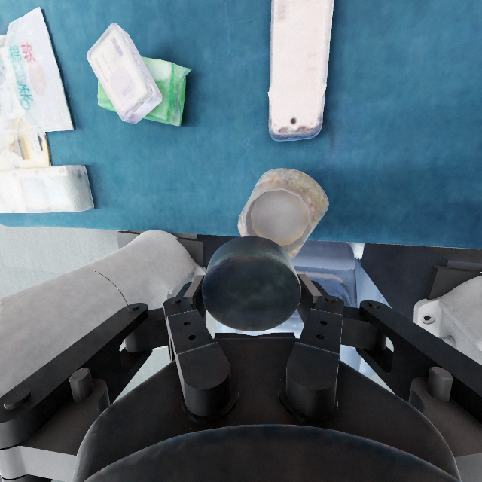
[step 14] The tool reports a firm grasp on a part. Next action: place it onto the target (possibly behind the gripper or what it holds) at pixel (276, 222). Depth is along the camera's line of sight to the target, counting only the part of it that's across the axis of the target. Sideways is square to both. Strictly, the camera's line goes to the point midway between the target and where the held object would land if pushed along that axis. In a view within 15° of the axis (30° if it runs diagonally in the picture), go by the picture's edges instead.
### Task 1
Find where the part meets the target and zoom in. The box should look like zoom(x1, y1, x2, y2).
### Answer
zoom(110, 140, 360, 390)
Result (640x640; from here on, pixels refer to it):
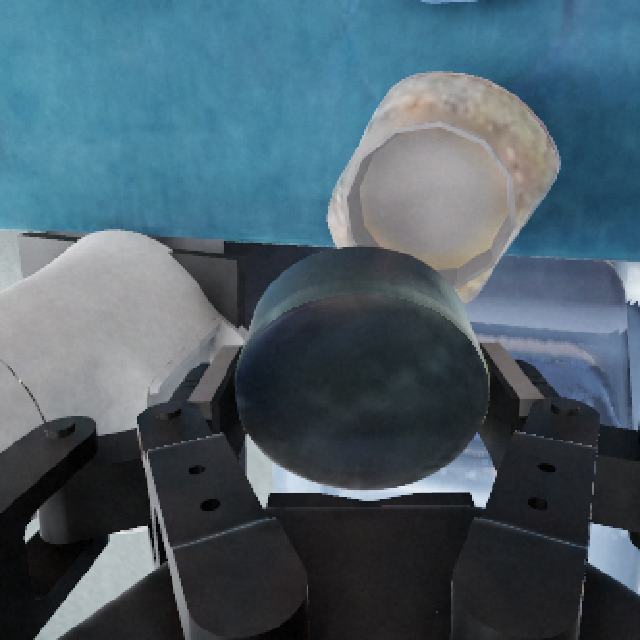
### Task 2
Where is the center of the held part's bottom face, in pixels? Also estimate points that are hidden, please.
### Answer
(359, 344)
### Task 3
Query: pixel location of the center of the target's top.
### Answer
(426, 210)
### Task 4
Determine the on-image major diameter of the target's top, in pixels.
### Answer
173 px
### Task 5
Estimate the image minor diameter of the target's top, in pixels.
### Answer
167 px
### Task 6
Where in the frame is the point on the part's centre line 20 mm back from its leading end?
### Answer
(361, 391)
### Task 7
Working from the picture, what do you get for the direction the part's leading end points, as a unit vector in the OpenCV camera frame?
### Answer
[0.02, -0.45, 0.89]
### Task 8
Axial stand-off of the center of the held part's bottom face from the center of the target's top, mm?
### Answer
Hard to tell when looking along the axis: roughly 31 to 50 mm. A look from the side would help.
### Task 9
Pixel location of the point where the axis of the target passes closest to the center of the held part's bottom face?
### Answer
(412, 235)
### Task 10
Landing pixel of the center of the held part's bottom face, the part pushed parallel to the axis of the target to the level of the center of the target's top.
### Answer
(382, 301)
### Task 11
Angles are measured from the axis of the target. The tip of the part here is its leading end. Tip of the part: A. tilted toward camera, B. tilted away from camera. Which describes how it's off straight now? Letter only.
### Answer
A
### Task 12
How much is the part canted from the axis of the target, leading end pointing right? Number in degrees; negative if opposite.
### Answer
-16.8
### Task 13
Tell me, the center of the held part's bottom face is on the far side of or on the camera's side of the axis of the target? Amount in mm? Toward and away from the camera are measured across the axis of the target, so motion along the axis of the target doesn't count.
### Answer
Far side, 34.5 mm
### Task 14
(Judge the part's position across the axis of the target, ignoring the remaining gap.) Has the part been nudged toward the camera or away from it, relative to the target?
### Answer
Away from it
